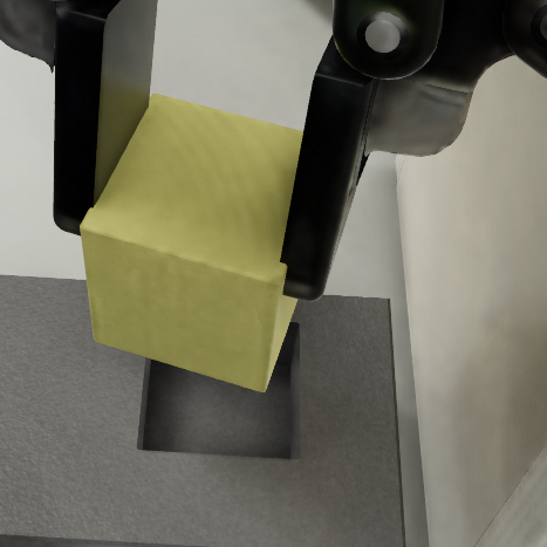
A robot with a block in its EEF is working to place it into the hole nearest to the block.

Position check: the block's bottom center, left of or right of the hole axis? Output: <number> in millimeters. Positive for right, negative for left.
-4.0

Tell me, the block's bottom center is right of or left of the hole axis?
left

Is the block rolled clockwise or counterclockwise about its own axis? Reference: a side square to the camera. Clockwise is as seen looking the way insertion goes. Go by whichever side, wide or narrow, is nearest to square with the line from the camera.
clockwise

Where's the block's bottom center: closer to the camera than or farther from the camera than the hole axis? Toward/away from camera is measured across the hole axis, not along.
closer

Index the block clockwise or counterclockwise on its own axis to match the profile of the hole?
counterclockwise

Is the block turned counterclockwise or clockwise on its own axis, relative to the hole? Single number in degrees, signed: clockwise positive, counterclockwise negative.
16
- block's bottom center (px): [206, 298]
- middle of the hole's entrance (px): [221, 383]
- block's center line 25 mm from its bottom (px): [211, 202]
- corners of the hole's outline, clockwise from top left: [150, 313], [299, 322], [300, 459], [136, 450]
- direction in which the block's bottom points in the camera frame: [-0.04, 0.59, 0.81]
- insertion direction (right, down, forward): [-0.04, 0.57, 0.82]
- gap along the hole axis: 33.4 mm
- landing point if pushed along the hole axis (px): [201, 393]
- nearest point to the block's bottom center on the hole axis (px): [230, 287]
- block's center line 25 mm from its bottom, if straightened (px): [211, 205]
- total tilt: 2°
